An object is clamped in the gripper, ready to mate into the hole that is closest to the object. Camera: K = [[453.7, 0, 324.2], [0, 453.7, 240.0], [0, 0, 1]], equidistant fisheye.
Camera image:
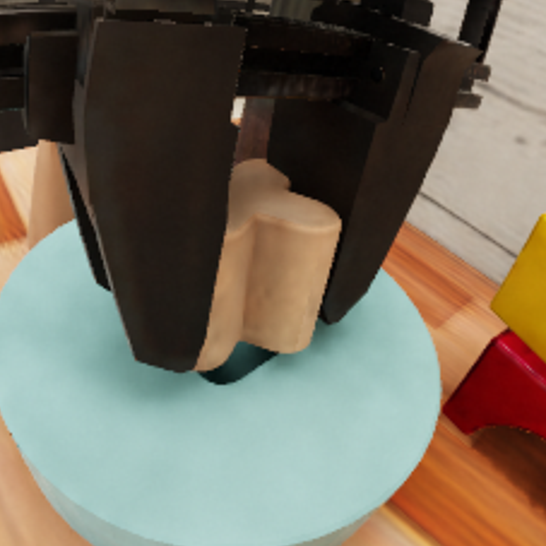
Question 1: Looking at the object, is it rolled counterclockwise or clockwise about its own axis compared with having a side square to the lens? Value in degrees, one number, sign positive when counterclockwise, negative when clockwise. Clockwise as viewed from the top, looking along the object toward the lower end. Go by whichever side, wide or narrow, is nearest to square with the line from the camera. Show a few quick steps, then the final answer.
Across its lower end, its midline runs from (157, 322) to (286, 302)
Square to the camera, that would run from (156, 303) to (293, 319)
So it's rolled about 24° counterclockwise
Answer: +24
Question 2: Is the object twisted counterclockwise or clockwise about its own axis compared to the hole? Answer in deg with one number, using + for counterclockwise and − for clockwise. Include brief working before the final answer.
Across its lower end, its midline runs from (157, 322) to (286, 302)
Matched to the hole, that would run from (169, 341) to (272, 287)
So it's rolled about 23° clockwise
Answer: -23
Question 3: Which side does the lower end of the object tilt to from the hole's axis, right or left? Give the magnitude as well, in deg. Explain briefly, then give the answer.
Lower end at (225, 312)
20 mm back along its center line: (237, 217)
If it were straight, that would be at (242, 222)
The difference has a component of 6.0 px left
At about 6.23 px/mm, that's 6.0 / 6.23 = 1.0 mm
Its top leans asin(1.0 / 20) = 3° that way, so its lower end points right
Answer: Right, 3 deg
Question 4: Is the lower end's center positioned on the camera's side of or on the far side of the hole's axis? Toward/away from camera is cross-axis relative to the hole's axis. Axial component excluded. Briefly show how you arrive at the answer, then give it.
Lower end at (225, 312), hole at (223, 315)
Gap along the axis ≈ 3.6 mm
Pushed straight in, it lands at (223, 325)
Its miss has a component of 10.3 px towards the camera
Scale that way ≈ 3.68 px/mm
Offset = 10.3 / 3.68 = 2.8 mm
Answer: Camera's side
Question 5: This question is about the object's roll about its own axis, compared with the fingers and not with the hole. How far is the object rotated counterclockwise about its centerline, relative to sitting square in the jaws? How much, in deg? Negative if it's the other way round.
-10
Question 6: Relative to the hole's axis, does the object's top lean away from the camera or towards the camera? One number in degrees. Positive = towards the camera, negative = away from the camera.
-4
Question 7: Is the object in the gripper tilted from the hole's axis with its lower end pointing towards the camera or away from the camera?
Towards
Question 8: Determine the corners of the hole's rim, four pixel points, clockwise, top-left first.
(128, 300), (227, 256), (316, 327), (219, 394)
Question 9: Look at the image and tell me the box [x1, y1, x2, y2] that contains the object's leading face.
[143, 264, 319, 377]
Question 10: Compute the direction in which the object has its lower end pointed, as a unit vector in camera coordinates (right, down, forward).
[-0.21, 0.85, 0.49]
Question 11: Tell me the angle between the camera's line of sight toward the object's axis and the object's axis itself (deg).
50 deg
